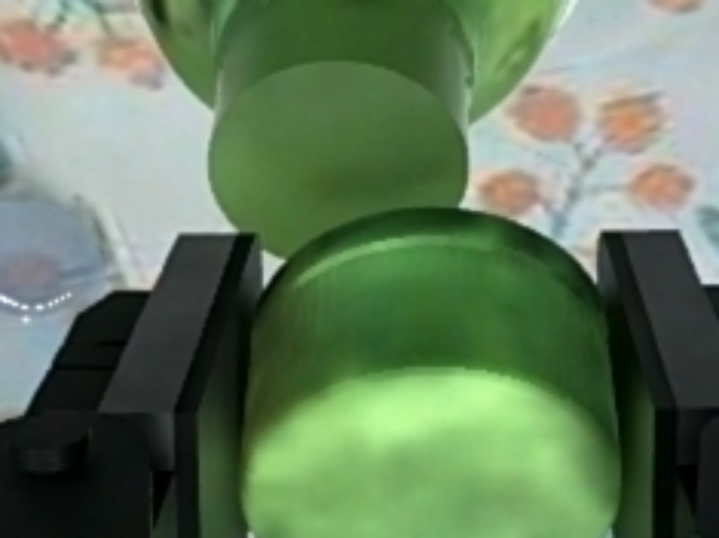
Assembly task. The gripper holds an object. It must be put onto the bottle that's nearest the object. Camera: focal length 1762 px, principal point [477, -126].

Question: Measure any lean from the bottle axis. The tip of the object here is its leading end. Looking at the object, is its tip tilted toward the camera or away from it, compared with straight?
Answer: toward
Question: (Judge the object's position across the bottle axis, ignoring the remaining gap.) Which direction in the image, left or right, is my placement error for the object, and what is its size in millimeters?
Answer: Right, 9 mm
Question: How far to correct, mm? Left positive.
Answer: 9 mm
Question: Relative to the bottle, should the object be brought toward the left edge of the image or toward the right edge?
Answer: It should be brought toward the left edge.
